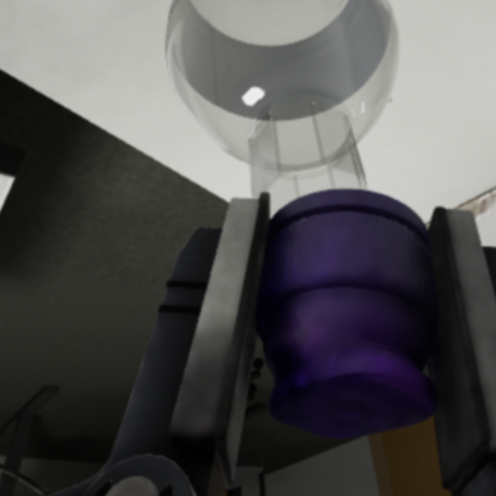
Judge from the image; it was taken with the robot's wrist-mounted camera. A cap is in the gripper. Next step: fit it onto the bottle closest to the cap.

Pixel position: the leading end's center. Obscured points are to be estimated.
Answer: (346, 244)

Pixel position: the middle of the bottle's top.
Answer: (314, 201)

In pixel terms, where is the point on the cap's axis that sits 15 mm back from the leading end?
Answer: (346, 320)

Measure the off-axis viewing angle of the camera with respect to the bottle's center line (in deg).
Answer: 53

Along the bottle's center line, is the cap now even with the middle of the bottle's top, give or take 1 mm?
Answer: No

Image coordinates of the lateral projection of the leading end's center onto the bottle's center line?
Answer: (324, 262)

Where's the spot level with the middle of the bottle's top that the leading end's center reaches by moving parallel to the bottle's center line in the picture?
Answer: (333, 184)

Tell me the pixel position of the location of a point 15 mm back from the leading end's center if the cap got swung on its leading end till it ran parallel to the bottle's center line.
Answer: (364, 322)

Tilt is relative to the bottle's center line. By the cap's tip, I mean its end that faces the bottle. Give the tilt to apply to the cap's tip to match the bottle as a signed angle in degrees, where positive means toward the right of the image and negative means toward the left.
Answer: -11°

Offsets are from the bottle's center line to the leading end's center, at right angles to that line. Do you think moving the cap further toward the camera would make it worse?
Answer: Yes

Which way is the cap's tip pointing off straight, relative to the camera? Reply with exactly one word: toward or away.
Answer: away
